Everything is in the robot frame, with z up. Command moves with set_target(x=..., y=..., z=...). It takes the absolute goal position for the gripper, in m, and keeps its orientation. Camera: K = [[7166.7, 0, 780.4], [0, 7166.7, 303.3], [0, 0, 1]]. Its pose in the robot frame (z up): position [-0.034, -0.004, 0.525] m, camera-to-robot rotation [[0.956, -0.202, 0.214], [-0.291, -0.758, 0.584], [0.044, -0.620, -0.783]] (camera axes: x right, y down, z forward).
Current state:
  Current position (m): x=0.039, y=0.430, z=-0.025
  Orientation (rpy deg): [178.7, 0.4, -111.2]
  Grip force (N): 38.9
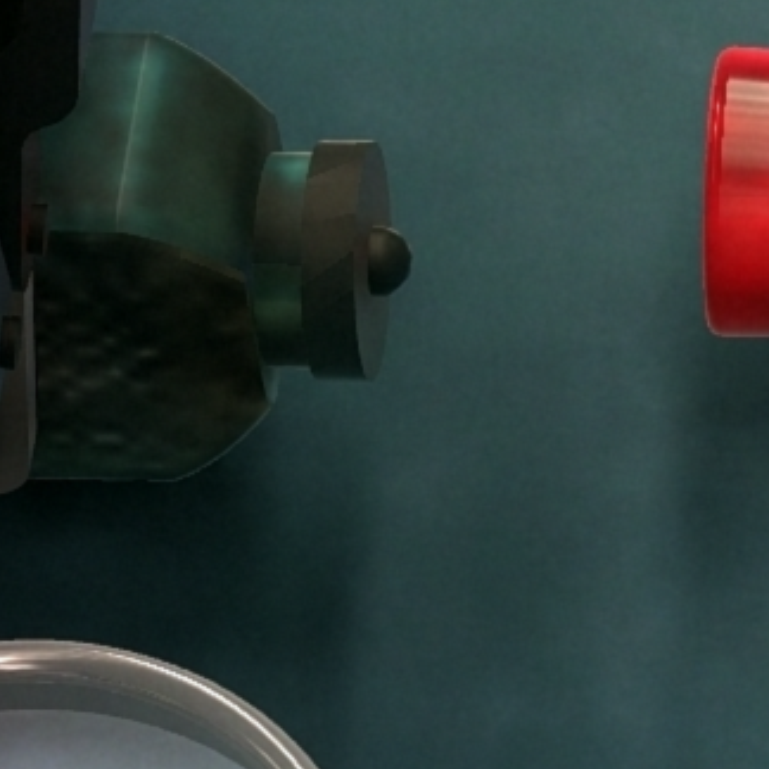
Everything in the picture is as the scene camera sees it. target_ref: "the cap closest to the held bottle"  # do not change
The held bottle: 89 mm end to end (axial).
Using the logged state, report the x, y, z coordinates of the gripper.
x=0.039, y=0.430, z=-0.025
